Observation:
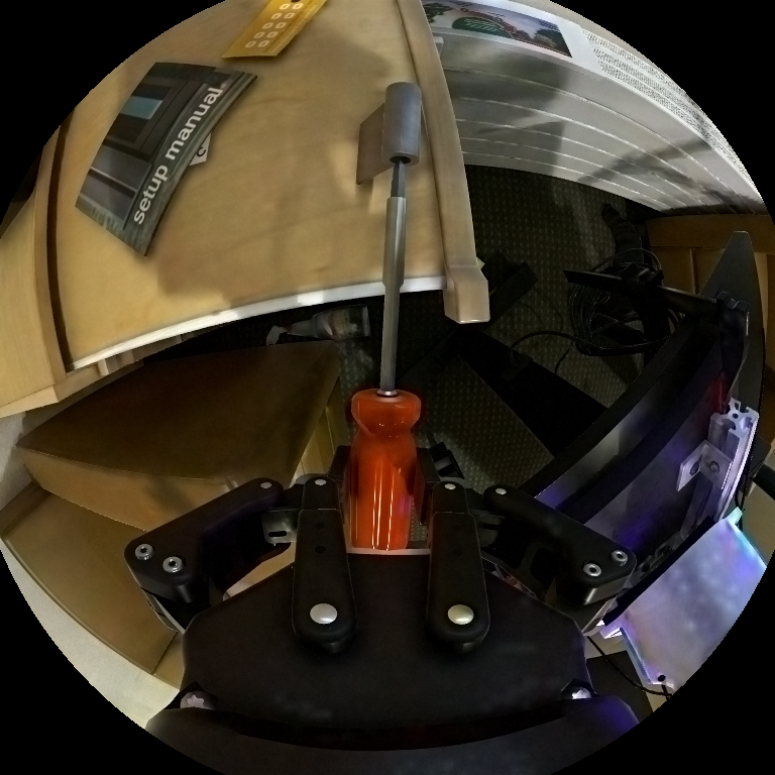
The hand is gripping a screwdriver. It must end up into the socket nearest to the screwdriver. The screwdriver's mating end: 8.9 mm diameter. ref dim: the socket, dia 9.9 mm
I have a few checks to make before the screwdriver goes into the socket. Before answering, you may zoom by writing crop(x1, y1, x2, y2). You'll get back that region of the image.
crop(370, 120, 480, 230)
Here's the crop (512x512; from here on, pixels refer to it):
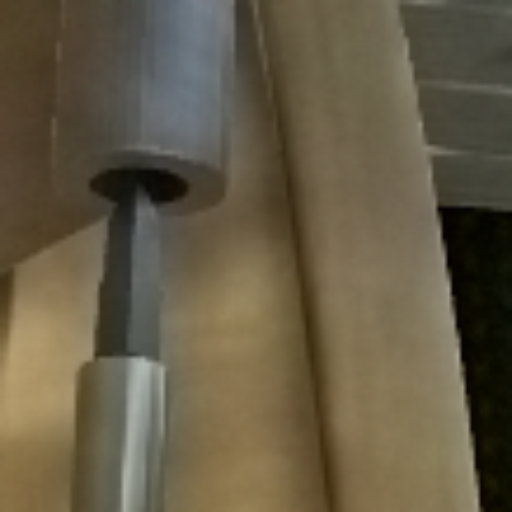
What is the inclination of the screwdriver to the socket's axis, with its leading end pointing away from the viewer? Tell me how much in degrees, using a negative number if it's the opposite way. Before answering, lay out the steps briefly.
If it were straight, the screwdriver would be seen about 66° from end-on
It's seen about 57° from end-on
Its rear end leans 66 - 57 = 9° toward the viewer, so its leading end points away from the viewer
Answer: 9
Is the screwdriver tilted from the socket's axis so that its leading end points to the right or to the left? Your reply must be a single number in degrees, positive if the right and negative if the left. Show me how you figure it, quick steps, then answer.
Leading end at (135, 189)
30 mm back along its center line: (120, 454)
If it were straight, that would be at (122, 468)
The difference has a component of 2.2 px to the left
At about 10.91 px/mm, that's 2.2 / 10.91 = 0.2 mm
Its rear end leans asin(0.2 / 30) = 0° that way
Answer: 0
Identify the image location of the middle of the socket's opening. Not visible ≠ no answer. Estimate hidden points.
(139, 186)
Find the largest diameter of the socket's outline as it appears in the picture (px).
101 px
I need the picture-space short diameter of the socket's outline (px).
38 px
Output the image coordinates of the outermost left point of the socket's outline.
(88, 184)
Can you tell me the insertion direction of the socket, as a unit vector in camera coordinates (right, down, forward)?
[0.04, -0.94, -0.35]
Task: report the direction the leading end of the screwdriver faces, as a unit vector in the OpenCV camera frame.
[0.05, -0.98, -0.21]
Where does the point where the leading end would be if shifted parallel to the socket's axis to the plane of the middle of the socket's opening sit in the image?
(136, 173)
